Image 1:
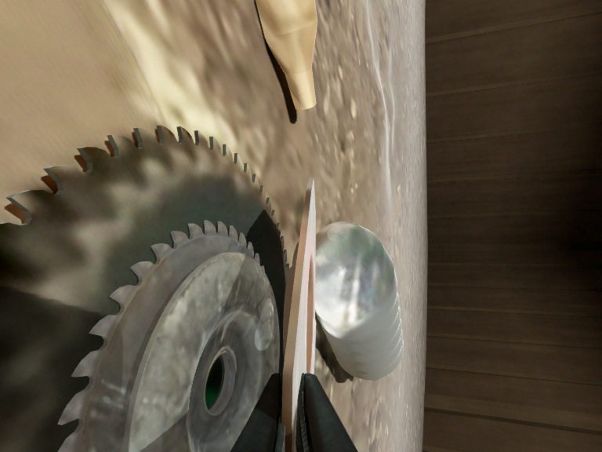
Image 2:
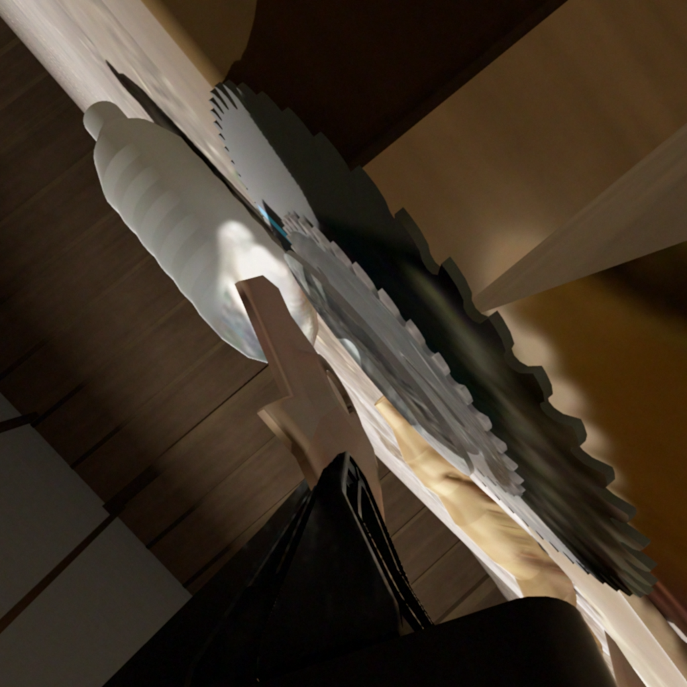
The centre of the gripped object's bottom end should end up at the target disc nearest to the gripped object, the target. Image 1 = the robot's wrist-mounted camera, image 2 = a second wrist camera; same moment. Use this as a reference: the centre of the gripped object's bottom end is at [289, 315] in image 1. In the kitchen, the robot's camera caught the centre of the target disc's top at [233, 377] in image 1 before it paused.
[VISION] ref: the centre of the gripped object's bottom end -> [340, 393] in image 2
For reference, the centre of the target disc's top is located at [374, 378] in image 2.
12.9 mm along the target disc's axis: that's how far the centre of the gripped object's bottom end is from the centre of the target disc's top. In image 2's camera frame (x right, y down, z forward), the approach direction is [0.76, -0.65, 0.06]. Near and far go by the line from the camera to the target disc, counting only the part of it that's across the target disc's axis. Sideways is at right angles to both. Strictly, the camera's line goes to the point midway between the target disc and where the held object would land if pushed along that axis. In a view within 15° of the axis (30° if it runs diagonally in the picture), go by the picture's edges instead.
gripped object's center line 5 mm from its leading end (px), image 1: [301, 315]
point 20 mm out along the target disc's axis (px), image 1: [286, 384]
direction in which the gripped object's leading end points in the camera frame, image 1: [-1.00, -0.01, 0.08]
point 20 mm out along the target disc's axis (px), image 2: [330, 417]
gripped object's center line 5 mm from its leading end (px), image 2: [330, 399]
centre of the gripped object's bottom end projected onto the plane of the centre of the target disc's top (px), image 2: [364, 373]
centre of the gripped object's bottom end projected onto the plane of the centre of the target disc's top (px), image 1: [259, 313]

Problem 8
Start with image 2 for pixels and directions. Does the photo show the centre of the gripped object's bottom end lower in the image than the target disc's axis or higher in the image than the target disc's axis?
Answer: higher

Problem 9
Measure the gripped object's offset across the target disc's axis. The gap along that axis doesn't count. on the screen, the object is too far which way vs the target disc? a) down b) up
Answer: b

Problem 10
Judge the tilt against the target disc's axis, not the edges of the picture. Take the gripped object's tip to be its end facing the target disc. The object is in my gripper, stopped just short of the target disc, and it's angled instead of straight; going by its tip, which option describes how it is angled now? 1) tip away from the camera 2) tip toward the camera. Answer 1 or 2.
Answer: 2

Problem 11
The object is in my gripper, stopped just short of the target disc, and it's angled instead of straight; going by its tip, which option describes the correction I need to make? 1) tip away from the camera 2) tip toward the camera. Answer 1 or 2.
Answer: 1

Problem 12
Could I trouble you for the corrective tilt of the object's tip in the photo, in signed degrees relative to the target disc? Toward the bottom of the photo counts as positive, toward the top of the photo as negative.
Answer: -11°

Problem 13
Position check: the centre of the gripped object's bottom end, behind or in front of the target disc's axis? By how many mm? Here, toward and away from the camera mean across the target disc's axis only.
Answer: behind, 28 mm
